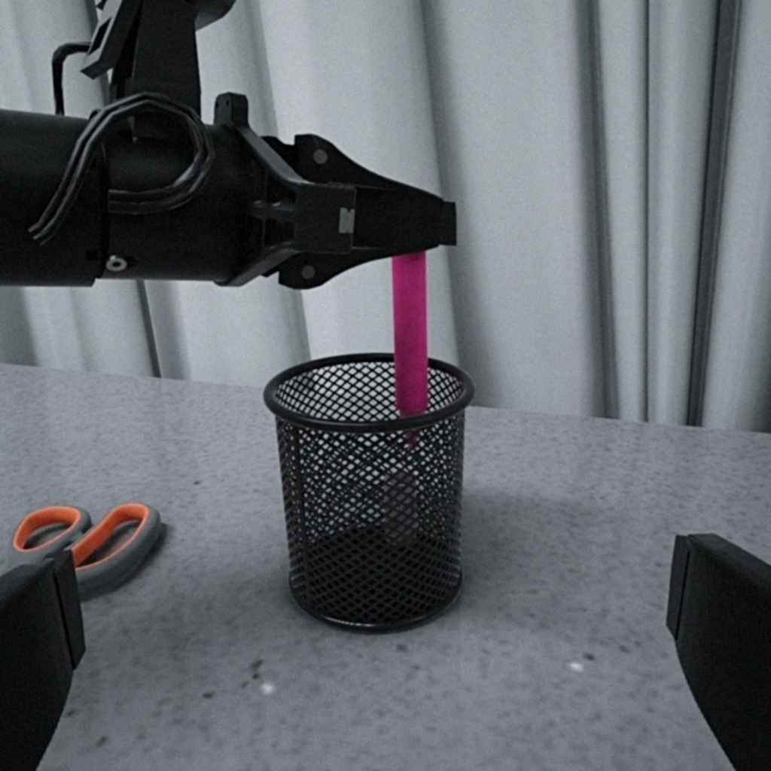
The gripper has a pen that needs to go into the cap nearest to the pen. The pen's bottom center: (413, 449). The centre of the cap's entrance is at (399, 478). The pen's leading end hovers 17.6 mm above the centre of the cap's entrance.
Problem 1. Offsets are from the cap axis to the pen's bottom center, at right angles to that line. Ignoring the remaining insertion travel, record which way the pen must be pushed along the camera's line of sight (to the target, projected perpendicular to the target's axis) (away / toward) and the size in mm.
Away, 4.2 mm
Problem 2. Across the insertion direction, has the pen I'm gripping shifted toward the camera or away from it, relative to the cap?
It has shifted toward the camera.
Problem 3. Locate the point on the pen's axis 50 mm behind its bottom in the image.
(410, 351)
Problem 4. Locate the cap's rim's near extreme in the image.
(399, 485)
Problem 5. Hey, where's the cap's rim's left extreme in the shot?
(385, 478)
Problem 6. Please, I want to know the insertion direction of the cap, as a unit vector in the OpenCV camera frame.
[0.02, 0.94, 0.34]
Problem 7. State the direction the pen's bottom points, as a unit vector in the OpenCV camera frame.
[0.03, 0.94, 0.33]
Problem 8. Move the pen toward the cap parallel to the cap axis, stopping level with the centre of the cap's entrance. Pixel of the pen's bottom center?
(413, 482)
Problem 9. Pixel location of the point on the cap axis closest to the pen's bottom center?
(399, 446)
